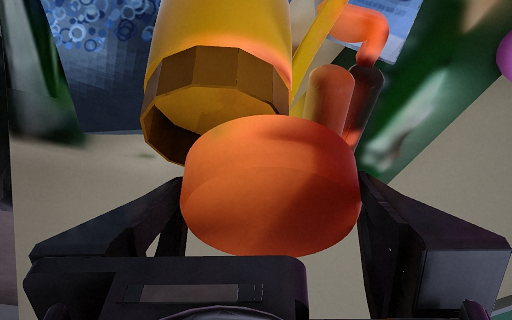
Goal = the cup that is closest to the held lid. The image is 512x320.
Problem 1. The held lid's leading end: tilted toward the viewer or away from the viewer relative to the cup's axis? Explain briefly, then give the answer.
If it were straight, the held lid would be seen about 58° from end-on
It's seen about 52° from end-on
Its tail end leans 58 - 52 = 6° toward the viewer, so its leading end points away from the viewer
So: away
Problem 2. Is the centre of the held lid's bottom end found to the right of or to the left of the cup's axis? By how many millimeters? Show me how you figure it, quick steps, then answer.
Leading end at (270, 172), cup at (214, 135)
Gap along the axis ≈ 15.2 mm
Pushed straight on, it lands at (270, 142)
Its miss has a component of 55.9 px to the right
Scale that way ≈ 2.32 px/mm
Offset = 55.9 / 2.32 = 24.1 mm
So: right, 24.1 mm
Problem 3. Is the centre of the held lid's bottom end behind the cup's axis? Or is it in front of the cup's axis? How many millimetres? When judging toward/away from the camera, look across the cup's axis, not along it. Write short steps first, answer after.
Leading end at (270, 172), cup at (214, 135)
Gap along the axis ≈ 15.2 mm
Pushed straight on, it lands at (270, 142)
Its miss has a component of 4.3 px away from the viewer
Scale that way ≈ 1.37 px/mm
Offset = 4.3 / 1.37 = 3.1 mm
So: behind, 3.1 mm
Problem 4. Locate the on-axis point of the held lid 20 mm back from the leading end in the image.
(270, 212)
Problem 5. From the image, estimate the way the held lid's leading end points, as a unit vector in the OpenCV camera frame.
[0.02, -0.78, 0.63]
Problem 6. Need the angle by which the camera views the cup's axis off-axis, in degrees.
54°
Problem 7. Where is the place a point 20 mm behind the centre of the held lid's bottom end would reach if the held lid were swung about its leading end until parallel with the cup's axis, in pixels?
(269, 215)
